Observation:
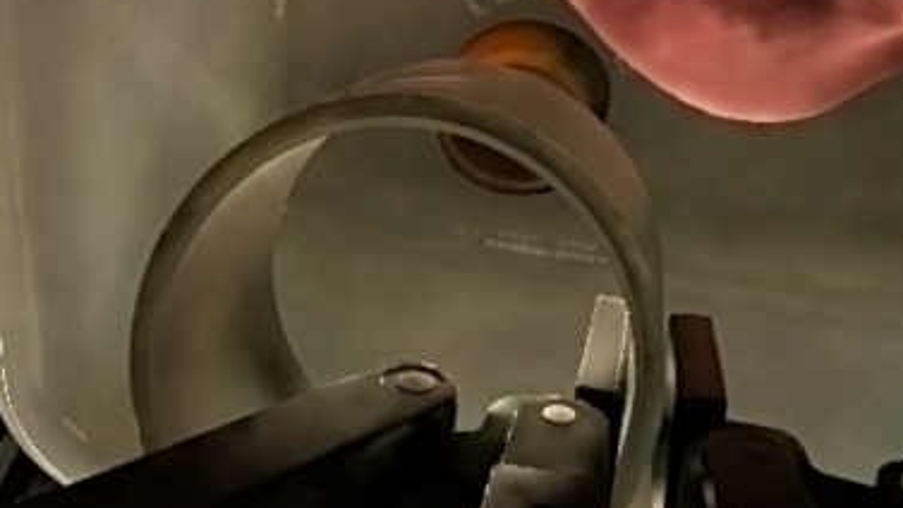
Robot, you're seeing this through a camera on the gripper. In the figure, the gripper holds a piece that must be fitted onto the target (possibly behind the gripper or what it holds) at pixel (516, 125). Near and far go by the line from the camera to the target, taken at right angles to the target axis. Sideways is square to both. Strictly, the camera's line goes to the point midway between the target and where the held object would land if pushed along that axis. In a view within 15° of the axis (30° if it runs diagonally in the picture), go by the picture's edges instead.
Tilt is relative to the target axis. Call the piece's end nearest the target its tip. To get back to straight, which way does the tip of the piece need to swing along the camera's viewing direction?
Toward the camera
